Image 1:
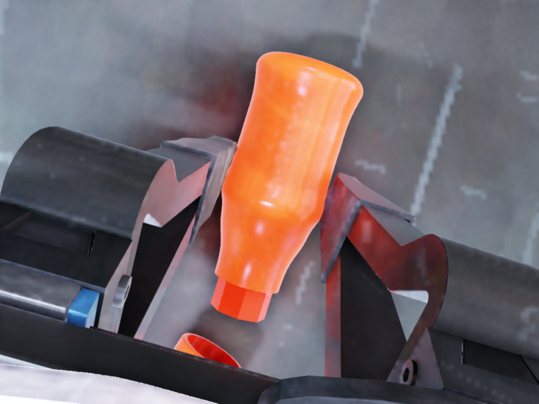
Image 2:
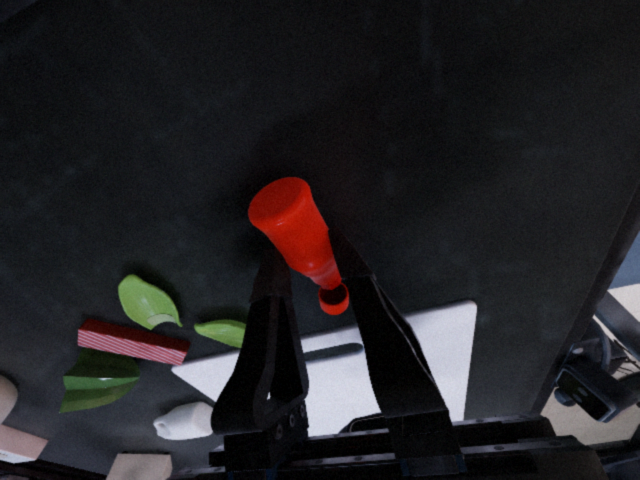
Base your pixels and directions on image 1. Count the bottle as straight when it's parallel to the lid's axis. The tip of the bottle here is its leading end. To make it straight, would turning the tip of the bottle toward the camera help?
Yes
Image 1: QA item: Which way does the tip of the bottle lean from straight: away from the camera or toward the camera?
The tip leans 5.6° away from the camera.
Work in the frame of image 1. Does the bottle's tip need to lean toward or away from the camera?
It needs to lean toward the camera.
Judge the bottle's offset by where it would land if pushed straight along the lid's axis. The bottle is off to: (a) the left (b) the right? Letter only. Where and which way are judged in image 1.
a
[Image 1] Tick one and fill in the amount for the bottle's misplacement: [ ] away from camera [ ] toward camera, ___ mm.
Away from camera, 1 mm
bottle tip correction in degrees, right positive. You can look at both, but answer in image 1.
-15.5
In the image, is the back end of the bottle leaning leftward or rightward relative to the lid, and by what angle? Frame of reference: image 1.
Leftward, 15.5°
